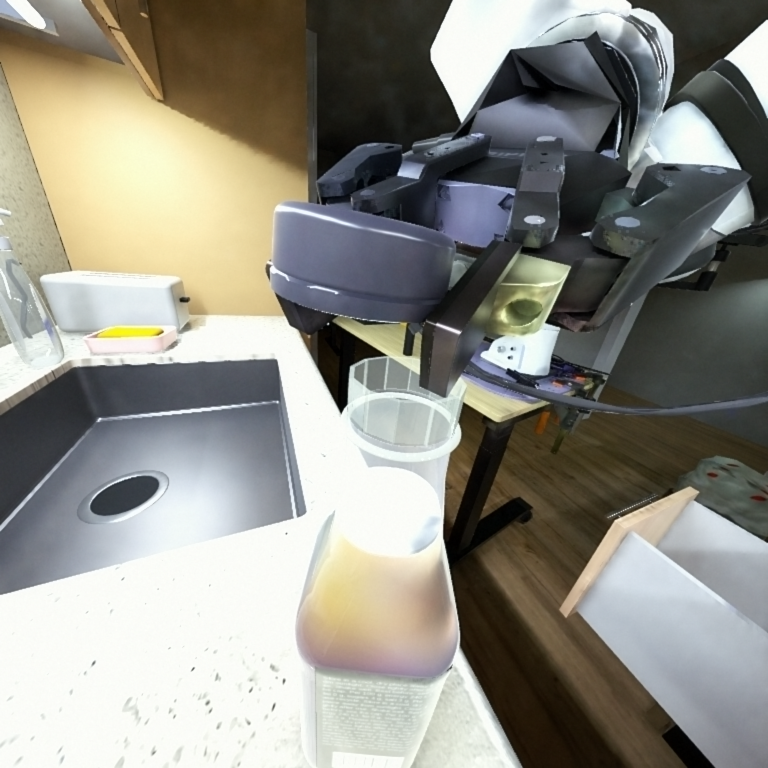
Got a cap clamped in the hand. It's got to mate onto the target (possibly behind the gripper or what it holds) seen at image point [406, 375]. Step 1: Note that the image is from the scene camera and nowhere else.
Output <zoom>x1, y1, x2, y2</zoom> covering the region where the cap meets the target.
<zoom>120, 100, 570, 550</zoom>
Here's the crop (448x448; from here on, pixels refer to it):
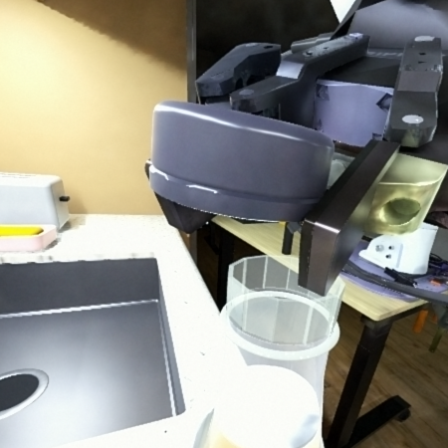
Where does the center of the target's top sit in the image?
(285,274)
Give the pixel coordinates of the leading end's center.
(240,196)
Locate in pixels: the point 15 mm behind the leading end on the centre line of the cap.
(250,125)
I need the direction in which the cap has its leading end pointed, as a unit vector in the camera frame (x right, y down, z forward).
[-0.17, 0.87, 0.46]
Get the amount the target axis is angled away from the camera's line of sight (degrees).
68°
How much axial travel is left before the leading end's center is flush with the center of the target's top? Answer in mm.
22.1 mm
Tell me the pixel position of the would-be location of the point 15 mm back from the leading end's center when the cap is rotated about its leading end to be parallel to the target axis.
(245,124)
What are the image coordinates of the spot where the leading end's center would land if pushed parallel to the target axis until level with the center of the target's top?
(235,279)
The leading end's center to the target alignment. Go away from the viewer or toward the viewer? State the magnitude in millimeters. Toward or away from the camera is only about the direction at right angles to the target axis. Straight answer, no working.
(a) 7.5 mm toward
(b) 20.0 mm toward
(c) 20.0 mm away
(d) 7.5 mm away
d
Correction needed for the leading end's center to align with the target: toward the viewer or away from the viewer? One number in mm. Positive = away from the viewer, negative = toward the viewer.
7.5
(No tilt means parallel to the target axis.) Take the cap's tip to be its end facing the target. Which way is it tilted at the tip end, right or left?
left
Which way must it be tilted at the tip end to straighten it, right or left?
right
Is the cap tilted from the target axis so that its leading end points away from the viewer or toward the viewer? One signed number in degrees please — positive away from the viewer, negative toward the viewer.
4
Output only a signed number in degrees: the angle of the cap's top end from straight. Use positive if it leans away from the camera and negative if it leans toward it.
-4
